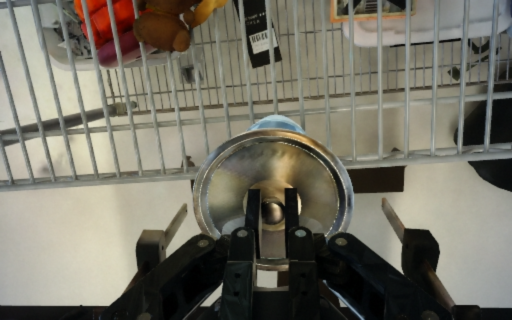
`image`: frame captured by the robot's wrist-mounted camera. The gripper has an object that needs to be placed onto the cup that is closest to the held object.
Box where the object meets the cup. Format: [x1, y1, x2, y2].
[130, 40, 410, 320]
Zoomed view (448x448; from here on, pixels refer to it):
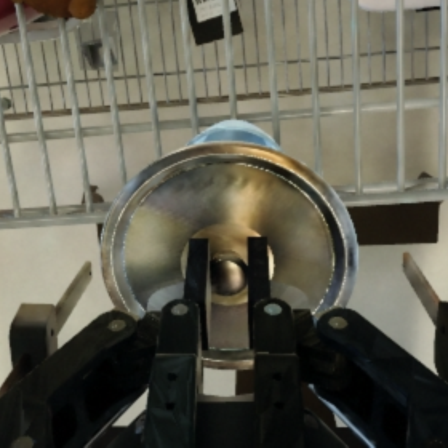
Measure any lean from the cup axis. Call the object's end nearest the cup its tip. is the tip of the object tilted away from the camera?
no
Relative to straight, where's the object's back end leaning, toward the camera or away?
It's leaning away from the camera.
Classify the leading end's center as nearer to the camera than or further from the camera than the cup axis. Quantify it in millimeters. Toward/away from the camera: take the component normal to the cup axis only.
Further, 26.8 mm
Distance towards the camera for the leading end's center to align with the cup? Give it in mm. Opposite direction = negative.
26.8
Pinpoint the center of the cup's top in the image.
(231, 189)
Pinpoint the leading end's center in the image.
(227, 260)
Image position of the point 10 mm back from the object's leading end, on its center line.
(226, 272)
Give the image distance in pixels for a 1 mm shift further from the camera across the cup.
2.5
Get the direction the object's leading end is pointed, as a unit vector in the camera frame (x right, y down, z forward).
[0.06, -0.35, 0.93]
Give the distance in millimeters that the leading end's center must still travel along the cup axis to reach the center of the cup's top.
Hard to tell from nearly end-on: probably 0 to 16 mm. A side view would settle it.
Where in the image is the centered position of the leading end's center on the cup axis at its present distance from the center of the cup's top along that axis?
(231, 194)
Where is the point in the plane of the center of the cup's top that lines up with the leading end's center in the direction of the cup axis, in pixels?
(228, 253)
